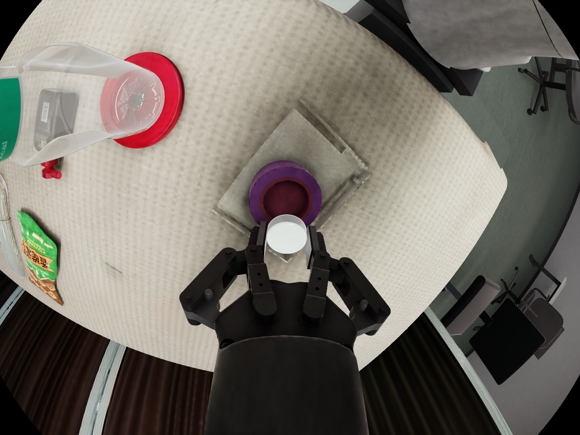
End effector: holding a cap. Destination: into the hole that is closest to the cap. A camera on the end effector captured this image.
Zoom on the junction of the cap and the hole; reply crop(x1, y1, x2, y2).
crop(230, 140, 390, 300)
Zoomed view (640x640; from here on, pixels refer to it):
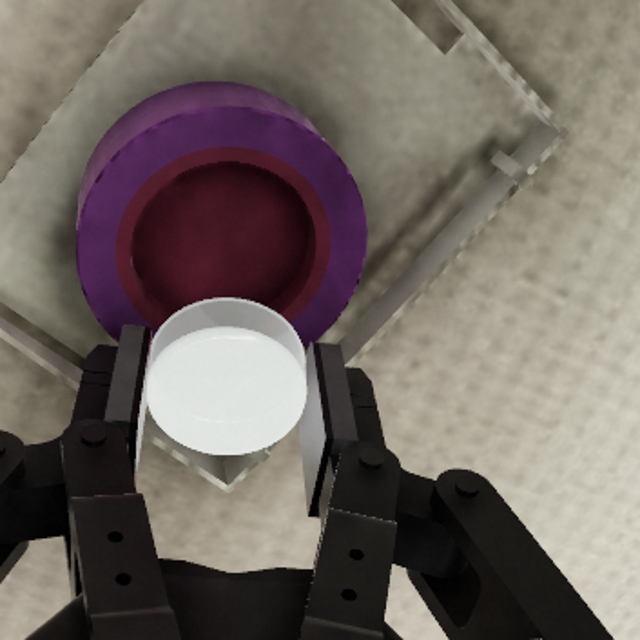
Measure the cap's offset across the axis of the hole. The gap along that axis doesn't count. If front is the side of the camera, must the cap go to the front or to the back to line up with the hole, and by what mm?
To the front, 26 mm.
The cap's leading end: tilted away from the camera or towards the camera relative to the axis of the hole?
Towards
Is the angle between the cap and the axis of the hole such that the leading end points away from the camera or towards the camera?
Towards
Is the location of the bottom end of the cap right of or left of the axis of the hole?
Left
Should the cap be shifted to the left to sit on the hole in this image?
No
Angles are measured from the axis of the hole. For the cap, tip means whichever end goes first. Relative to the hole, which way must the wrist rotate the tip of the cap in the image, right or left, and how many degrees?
Left, 10 degrees
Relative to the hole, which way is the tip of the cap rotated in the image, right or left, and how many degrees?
Right, 10 degrees
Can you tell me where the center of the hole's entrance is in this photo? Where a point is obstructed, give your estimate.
[224, 251]
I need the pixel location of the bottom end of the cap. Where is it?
[226, 363]
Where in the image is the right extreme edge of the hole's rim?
[314, 225]
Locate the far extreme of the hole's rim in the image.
[246, 330]
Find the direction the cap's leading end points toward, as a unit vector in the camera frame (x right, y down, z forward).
[0.00, -0.55, 0.84]
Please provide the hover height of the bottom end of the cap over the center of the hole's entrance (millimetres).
5 mm
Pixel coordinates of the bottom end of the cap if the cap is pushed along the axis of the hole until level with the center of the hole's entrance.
[224, 354]
